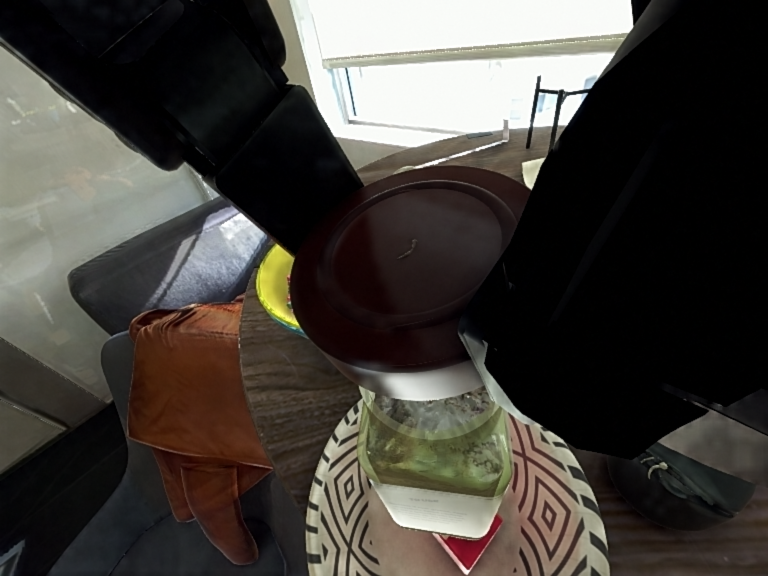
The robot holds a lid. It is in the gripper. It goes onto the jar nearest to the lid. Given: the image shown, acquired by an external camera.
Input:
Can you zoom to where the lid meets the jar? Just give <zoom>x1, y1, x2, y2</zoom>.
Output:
<zoom>250, 100, 670, 520</zoom>
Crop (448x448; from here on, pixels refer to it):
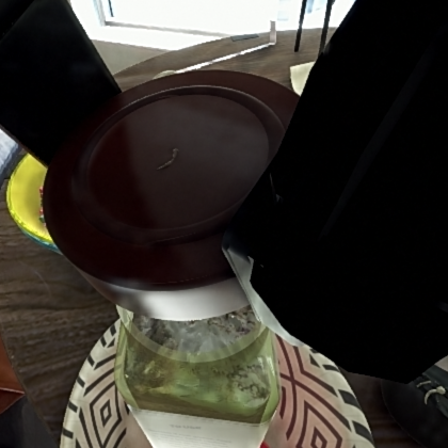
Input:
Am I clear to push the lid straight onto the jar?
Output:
Not yet. Swing the lid's back end 6° to the right and 9° away from the viewer, pivoting on its bottom. Then slide it straight on.
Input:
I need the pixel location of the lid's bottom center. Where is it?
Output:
[184, 199]
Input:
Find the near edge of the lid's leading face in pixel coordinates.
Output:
[198, 322]
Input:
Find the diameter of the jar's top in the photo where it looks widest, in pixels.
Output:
161 px
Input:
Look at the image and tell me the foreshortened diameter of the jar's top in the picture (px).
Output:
140 px
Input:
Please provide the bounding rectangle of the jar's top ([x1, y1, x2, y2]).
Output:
[114, 221, 275, 362]
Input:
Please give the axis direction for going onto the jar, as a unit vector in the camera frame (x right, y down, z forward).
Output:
[0.15, 0.72, 0.68]
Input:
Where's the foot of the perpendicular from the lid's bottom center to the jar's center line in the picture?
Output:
[184, 198]
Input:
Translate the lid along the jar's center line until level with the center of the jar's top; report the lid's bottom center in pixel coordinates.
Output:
[191, 280]
